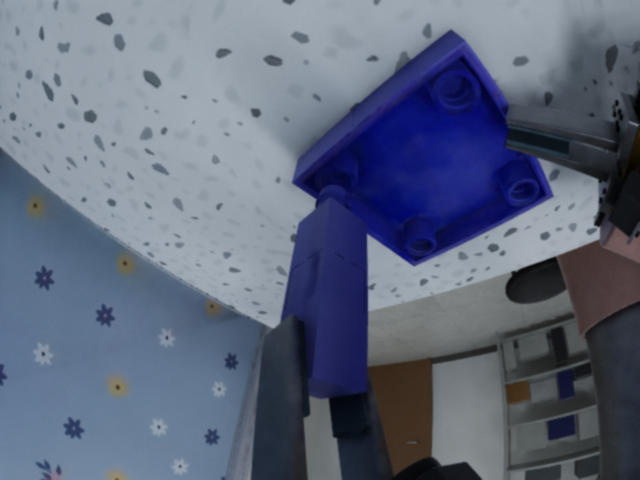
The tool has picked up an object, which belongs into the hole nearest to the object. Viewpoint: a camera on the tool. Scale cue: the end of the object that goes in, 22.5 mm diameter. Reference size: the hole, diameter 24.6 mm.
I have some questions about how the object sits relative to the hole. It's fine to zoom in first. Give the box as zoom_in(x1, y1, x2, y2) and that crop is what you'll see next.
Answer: zoom_in(240, 110, 430, 300)
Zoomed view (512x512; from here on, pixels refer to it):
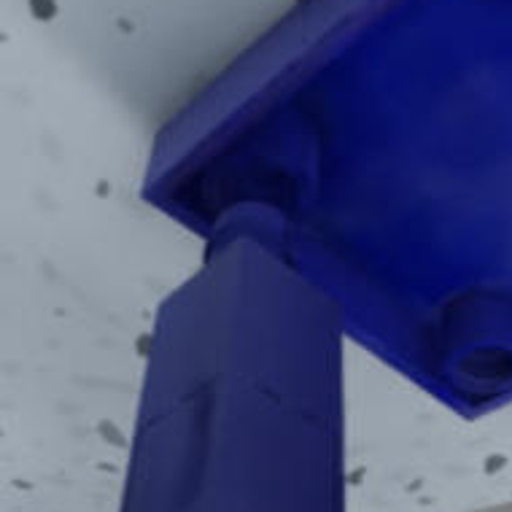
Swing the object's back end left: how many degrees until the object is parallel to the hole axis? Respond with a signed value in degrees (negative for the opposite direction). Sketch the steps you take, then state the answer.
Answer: Leading end at (254,233)
50 mm back along its center line: (241,388)
If it were straight, that would be at (237,398)
The difference has a component of 3.2 px right
At about 4.78 px/mm, that's 3.2 / 4.78 = 0.7 mm
Its back end leans asin(0.7 / 50) = 1° that way, so its leading end points left
Answer: 1
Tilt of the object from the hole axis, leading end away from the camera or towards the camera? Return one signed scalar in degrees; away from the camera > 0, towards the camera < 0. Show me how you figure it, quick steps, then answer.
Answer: If it were straight, the object would be seen about 44° from end-on
It's seen about 40° from end-on
Its back end leans 44 - 40 = 4° towards the camera, so its leading end points away from the camera
Answer: 4
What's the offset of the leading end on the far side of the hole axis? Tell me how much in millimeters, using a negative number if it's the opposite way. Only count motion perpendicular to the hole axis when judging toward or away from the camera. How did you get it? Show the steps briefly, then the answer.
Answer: Leading end at (254,233), hole at (259,196)
Gap along the axis ≈ 29.3 mm
Pushed straight in, it lands at (262,160)
Its miss has a component of 36.2 px towards the camera
Scale that way ≈ 2.68 px/mm
Offset = 36.2 / 2.68 = 13.5 mm
Answer: -13.5
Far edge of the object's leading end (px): (251,263)
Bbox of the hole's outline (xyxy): [216, 163, 302, 227]
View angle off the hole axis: 42°
